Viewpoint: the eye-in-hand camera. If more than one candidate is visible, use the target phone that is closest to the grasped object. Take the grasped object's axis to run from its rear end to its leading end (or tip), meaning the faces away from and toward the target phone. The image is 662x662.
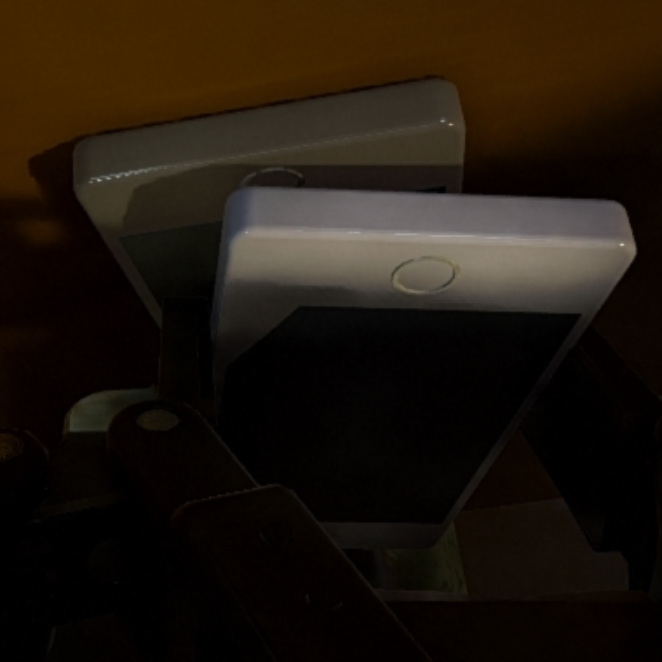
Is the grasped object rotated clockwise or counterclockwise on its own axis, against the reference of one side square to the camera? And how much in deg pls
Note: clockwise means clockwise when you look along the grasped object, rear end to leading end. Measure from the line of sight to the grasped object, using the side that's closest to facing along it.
Clockwise, 13°
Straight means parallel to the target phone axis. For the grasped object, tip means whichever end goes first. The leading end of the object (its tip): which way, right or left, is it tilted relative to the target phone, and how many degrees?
Right, 3°
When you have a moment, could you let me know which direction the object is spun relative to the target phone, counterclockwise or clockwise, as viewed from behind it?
Clockwise
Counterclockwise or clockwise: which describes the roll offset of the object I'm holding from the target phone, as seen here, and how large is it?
Clockwise, 15°.
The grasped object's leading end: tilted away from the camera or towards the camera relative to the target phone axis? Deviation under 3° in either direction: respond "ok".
Away
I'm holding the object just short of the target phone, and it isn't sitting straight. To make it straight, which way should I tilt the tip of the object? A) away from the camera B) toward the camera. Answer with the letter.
B
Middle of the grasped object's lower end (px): (355, 393)
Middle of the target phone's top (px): (307, 313)
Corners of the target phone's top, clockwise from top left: (63, 189), (471, 121), (451, 386), (215, 419)
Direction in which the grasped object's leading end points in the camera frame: [-0.01, -0.82, 0.57]
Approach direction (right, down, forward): [-0.10, -0.90, 0.42]
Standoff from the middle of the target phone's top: 15.5 mm
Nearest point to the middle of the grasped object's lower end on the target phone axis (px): (318, 397)
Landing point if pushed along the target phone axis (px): (342, 308)
